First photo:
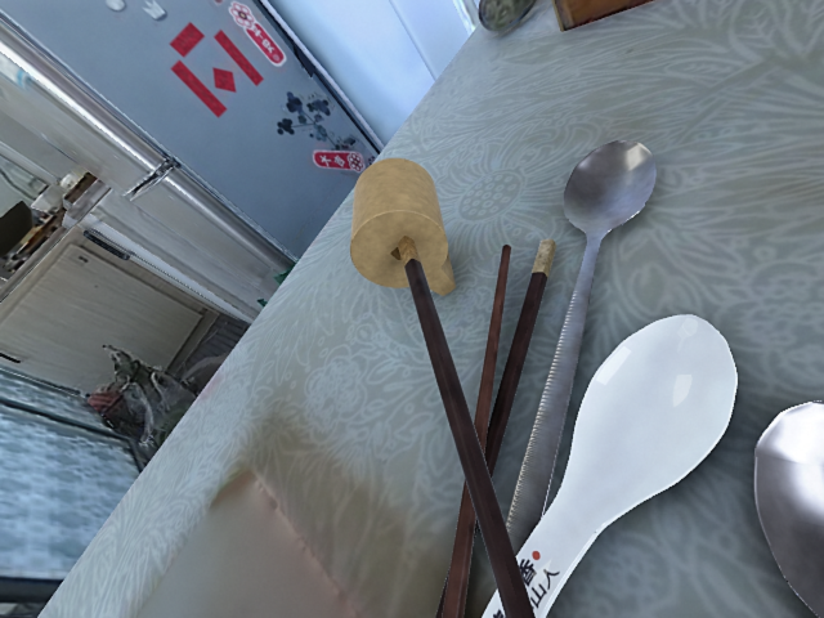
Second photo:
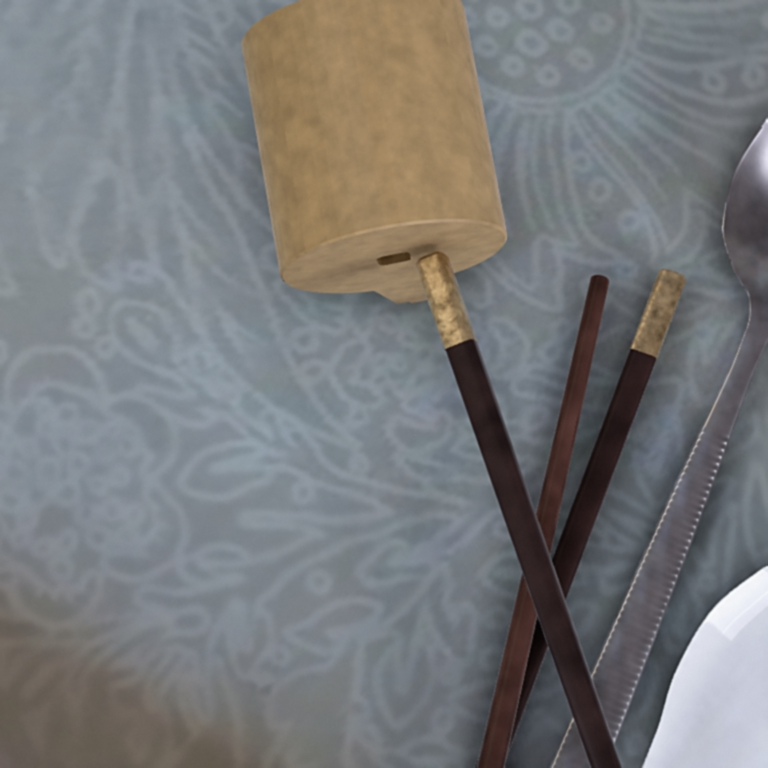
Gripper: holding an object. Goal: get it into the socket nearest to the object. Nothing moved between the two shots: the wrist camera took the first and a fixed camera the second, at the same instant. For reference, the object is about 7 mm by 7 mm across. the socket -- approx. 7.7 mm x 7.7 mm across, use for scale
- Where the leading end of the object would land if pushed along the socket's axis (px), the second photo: (428, 246)
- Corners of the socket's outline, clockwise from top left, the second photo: (375, 258), (408, 251), (412, 259), (380, 266)
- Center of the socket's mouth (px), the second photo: (394, 258)

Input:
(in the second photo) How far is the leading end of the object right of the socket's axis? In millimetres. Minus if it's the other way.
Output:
+8.2

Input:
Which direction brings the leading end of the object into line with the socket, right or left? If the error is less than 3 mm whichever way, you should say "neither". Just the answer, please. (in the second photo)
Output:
Left
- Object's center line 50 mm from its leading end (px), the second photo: (501, 462)

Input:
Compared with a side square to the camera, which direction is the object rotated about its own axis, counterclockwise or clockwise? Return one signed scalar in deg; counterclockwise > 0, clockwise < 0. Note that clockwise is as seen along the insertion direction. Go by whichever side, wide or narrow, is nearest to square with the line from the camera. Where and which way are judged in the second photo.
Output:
+10
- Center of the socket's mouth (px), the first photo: (399, 253)
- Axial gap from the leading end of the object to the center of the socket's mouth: 2.5 mm
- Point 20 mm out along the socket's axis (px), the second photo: (409, 343)
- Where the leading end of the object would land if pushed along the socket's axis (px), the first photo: (405, 239)
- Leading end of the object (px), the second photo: (430, 257)

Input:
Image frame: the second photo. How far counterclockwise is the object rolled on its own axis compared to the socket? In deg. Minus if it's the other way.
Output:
+8

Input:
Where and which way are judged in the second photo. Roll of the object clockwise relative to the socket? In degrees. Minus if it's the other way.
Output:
-8
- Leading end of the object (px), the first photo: (405, 242)

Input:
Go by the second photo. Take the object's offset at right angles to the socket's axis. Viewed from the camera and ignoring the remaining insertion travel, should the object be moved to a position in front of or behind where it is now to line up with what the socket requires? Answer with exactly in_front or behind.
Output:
behind

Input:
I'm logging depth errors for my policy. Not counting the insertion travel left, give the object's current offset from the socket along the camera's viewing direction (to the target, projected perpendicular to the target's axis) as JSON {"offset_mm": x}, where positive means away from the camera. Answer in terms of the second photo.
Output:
{"offset_mm": -5.1}
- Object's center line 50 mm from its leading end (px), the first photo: (424, 303)
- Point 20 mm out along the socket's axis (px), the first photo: (401, 278)
